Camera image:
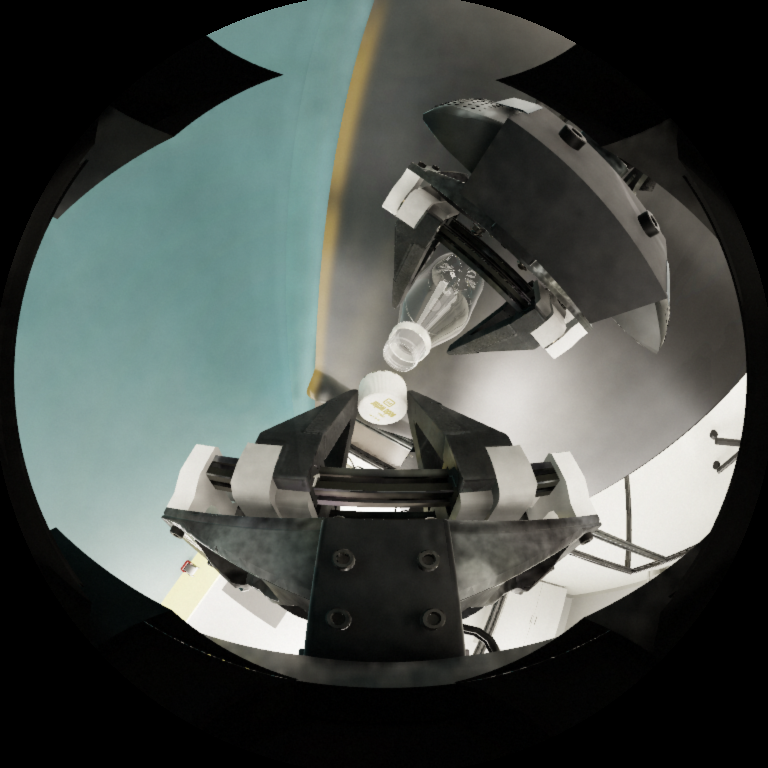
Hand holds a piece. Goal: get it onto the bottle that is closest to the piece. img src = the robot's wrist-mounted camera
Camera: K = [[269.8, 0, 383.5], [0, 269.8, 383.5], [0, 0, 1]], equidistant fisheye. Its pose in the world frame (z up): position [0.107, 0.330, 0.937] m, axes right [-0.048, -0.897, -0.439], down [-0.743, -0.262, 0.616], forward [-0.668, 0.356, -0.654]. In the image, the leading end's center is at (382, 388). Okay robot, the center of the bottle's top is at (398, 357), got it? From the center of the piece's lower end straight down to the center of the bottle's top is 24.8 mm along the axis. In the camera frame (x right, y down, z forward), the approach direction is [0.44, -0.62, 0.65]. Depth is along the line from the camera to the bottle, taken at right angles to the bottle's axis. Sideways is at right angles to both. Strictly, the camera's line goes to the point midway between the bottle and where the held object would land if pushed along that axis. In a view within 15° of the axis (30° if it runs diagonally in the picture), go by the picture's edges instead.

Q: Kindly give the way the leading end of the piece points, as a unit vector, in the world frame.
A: [0.02, 0.44, -0.90]

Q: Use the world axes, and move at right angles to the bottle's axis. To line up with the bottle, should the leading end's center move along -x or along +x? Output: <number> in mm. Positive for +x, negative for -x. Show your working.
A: Move right ≈ -3.4 mm, along [-0.47, -0.88, 0.00]
Move to the far side ≈ -7.1 mm, along [-0.88, 0.47, 0.00]
x: -3.4 × -0.47 + -7.1 × -0.88 = 7.8 mm
Final answer: +7.8

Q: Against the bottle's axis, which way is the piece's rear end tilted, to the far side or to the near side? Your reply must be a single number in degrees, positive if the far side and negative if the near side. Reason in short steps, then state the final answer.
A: Leading end at (382, 388)
10 mm back along its center line: (382, 399)
If it were straight, that would be at (375, 398)
The difference has a component of 1.9 px to the near side
At about 1.0 px/mm, that's 1.9 / 1.0 = 1.9 mm
Its rear end leans asin(1.9 / 10) = 11° that way, so its leading end points to the far side
Final answer: -11

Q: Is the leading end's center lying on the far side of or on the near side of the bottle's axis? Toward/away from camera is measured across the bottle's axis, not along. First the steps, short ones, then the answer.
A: Leading end at (382, 388), bottle at (398, 357)
Gap along the axis ≈ 24.8 mm
Pushed straight on, it lands at (398, 366)
Its miss has a component of 7.4 px to the far side
Scale that way ≈ 1.05 px/mm
Offset = 7.4 / 1.05 = 7.0 mm
Final answer: Far side

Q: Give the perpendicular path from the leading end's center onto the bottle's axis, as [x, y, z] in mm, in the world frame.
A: [7.8, -0.4, 0.0]

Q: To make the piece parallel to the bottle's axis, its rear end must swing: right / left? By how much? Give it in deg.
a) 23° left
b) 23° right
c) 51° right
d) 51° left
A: a

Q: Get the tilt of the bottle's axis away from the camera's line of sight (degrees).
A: 43

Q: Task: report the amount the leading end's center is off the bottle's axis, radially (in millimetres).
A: 7.8
